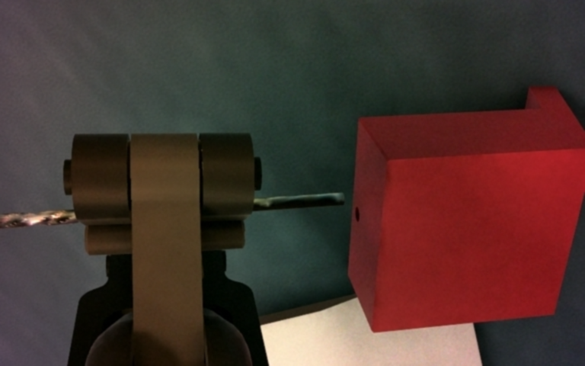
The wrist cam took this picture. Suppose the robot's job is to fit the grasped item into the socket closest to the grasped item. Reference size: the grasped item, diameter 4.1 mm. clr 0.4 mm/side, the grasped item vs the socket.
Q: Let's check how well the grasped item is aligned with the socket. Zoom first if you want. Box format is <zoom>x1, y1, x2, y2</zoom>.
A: <zoom>230, 130, 390, 290</zoom>
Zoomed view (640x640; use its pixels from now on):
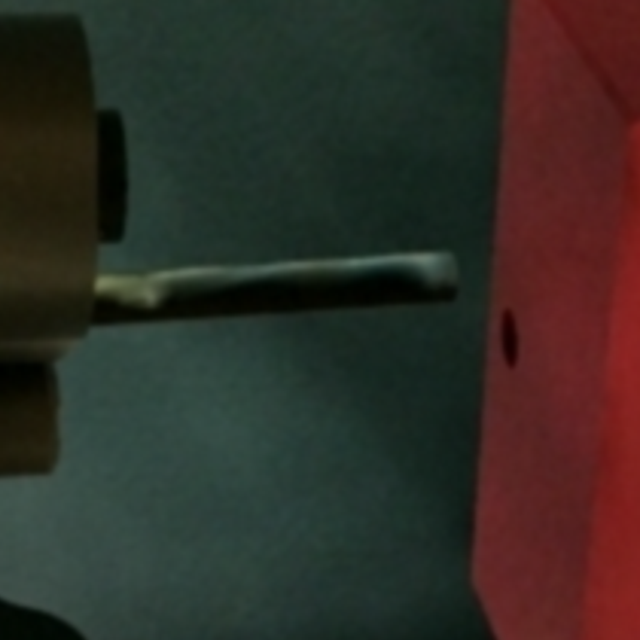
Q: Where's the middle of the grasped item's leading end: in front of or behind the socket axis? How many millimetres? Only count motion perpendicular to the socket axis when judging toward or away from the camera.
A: behind, 2.5 mm
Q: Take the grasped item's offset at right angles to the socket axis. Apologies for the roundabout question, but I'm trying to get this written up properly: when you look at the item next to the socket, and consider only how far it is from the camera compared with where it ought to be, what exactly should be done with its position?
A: Move it closer to the camera
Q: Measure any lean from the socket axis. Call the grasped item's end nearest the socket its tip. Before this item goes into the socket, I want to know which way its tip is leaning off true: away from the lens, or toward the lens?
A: Away from the lens
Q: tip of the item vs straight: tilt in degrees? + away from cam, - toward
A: +5°
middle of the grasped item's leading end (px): [449, 277]
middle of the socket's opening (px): [509, 338]
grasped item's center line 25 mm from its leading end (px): [139, 297]
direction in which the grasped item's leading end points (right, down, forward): [0.97, -0.06, 0.25]
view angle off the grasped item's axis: 71°
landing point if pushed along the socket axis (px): [496, 274]
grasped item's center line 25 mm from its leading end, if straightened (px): [134, 299]
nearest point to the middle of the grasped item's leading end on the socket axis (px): [462, 341]
